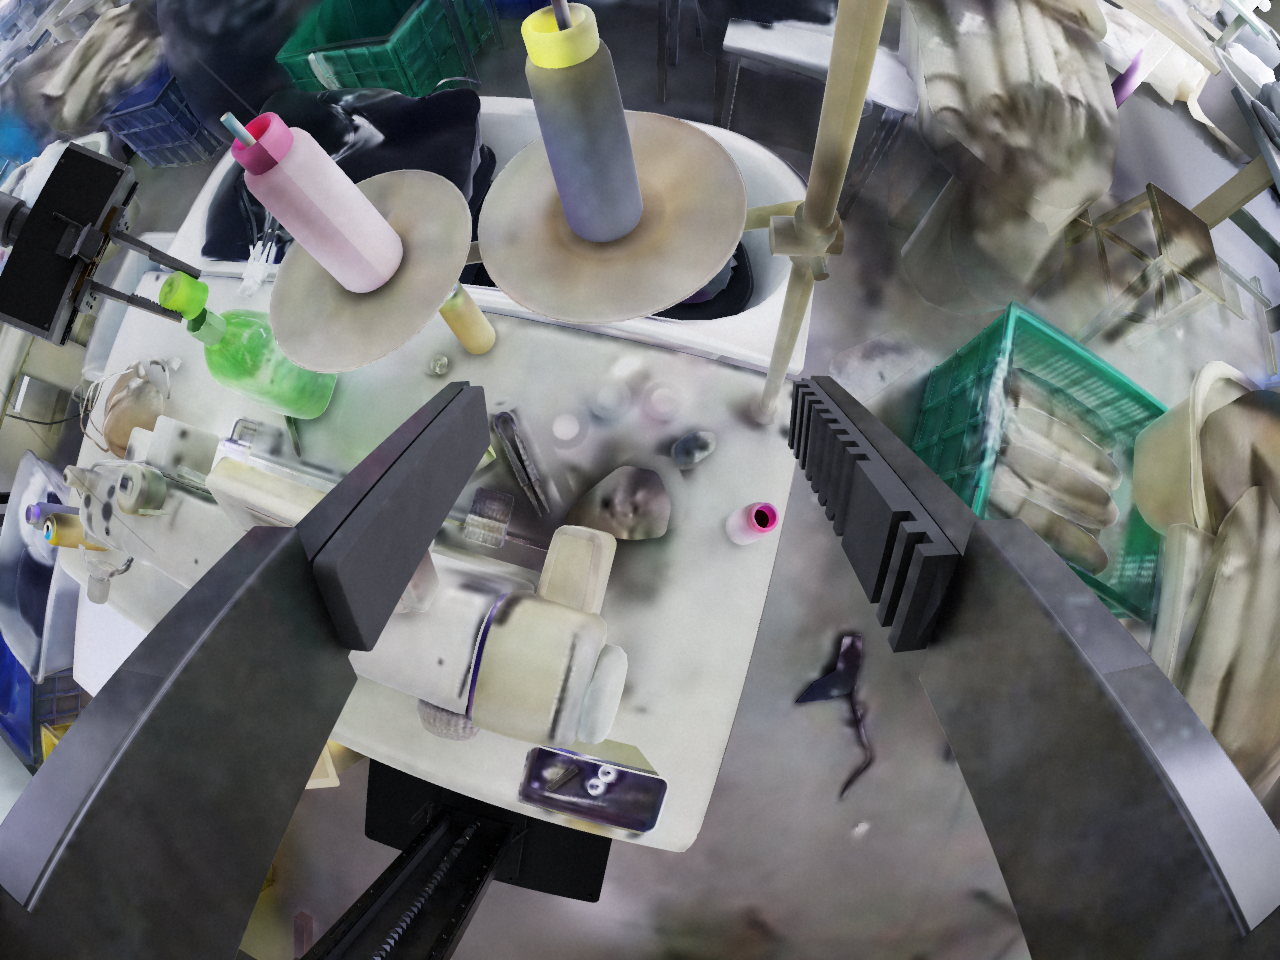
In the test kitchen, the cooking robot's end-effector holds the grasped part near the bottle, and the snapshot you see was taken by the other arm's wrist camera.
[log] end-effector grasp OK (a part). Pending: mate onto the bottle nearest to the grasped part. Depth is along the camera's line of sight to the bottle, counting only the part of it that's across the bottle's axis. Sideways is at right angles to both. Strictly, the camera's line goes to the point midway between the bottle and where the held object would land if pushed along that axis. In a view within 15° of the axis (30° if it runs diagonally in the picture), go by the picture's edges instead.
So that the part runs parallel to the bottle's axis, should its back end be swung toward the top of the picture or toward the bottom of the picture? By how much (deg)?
Up, 1 deg

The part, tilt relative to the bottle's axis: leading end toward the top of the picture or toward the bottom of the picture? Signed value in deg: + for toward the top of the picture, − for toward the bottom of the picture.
1

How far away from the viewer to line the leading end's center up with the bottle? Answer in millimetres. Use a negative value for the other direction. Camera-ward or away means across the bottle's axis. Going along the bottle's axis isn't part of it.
2.1

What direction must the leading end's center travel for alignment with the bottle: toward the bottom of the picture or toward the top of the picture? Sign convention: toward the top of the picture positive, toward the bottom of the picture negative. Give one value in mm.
-13.3

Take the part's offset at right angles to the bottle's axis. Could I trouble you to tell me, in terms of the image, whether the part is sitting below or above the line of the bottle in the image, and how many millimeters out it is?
Above, 13.3 mm

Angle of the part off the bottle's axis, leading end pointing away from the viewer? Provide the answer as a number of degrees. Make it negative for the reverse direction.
-1

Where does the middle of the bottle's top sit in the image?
[196, 319]

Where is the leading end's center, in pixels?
[195, 301]

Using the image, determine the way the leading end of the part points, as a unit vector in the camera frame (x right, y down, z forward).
[0.04, 0.16, 0.99]

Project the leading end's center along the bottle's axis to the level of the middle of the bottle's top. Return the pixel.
[205, 307]

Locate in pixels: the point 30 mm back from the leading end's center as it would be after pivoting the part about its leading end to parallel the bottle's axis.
[174, 287]
